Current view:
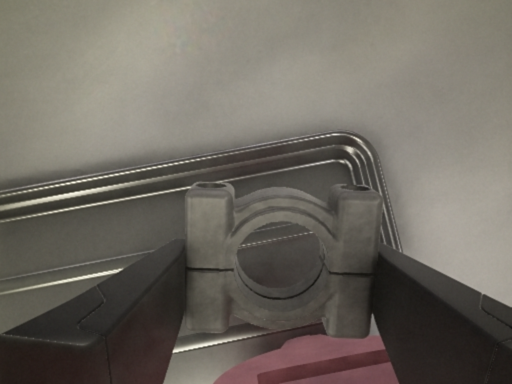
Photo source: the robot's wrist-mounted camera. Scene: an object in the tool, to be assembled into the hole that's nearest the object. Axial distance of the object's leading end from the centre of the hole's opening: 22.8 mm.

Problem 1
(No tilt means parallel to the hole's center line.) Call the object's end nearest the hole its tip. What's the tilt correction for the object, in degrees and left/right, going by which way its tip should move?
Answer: 13.0° right
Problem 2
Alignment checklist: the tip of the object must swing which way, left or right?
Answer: right
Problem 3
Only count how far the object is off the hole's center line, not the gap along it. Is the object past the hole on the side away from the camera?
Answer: No
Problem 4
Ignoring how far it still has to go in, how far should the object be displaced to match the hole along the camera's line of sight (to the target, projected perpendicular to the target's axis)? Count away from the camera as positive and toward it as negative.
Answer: +38.2 mm
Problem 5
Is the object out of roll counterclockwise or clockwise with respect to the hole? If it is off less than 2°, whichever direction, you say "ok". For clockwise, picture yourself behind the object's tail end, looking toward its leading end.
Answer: clockwise
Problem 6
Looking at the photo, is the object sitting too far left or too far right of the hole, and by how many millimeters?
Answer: Too far left, 13.3 mm
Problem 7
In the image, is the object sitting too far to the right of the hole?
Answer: No
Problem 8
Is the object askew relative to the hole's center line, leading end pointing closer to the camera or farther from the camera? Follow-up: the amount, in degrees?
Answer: 20.0° farther
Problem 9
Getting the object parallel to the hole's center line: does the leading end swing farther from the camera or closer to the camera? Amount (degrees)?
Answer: 20.0° closer
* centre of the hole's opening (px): (328, 366)
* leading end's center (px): (276, 326)
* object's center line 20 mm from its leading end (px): (280, 256)
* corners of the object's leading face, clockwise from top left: (193, 311), (356, 316), (370, 342), (185, 337)
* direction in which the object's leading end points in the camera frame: [-0.04, 0.98, 0.19]
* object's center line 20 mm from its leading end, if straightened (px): (264, 253)
